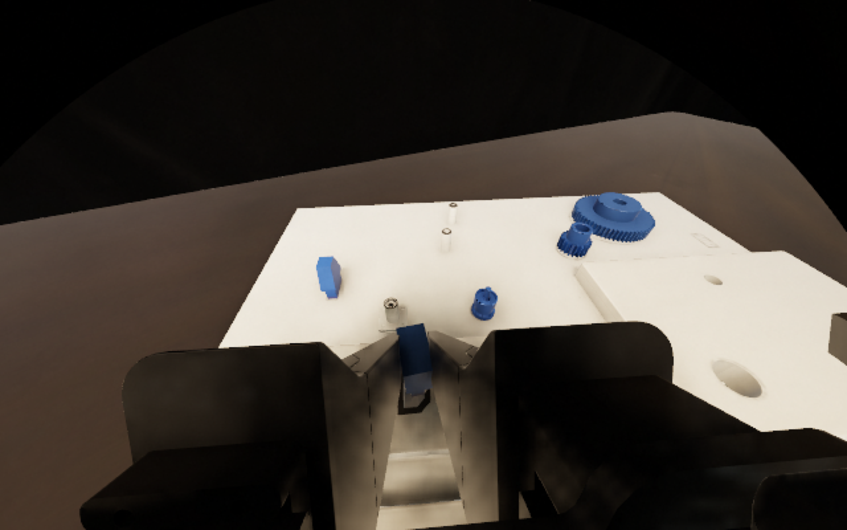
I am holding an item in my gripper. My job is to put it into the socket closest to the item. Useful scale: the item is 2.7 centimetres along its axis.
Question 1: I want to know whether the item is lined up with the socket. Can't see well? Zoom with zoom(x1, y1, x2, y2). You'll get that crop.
zoom(330, 310, 470, 450)
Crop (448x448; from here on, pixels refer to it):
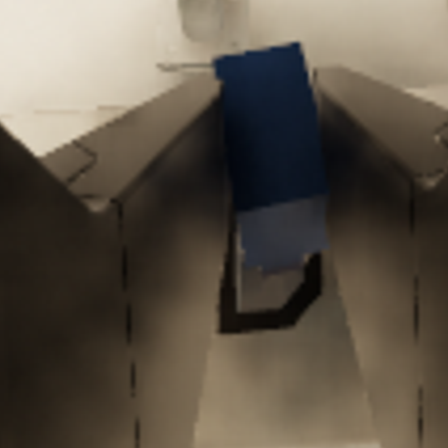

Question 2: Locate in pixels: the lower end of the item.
(279, 212)

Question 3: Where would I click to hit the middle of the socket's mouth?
(268, 242)

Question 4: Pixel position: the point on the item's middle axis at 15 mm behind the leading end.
(274, 165)

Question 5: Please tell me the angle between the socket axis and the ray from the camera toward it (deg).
20

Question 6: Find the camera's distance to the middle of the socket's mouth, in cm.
13.3 cm

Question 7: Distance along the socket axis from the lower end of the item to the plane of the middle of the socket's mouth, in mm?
6.4 mm

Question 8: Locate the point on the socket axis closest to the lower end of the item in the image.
(266, 225)

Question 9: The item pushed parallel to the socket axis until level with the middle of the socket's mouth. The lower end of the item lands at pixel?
(280, 230)

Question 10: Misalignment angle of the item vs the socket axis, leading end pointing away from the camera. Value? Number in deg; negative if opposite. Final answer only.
-1

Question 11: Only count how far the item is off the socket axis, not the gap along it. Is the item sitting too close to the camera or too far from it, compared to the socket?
Too far

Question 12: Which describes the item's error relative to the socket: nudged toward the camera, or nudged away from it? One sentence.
It's nudged away from the camera.
